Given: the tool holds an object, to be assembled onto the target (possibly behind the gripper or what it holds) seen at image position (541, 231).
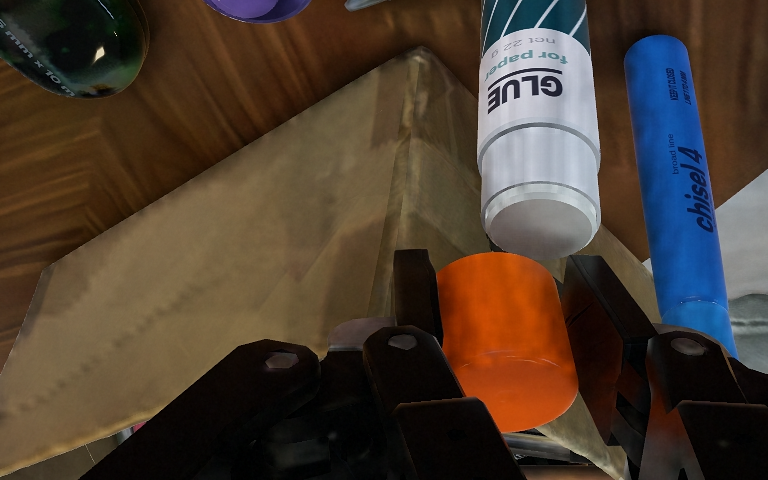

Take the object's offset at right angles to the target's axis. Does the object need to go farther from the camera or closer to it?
Closer to the camera, by 8.5 mm.
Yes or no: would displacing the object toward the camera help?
Yes
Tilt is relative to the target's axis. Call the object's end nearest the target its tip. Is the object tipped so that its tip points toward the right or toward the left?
Its tip points toward the left.
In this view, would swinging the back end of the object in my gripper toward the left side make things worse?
No
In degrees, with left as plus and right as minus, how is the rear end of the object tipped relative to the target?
-7°
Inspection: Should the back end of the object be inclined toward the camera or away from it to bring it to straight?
The back end should be inclined 7° away from the camera.
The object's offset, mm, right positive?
-10.5 mm
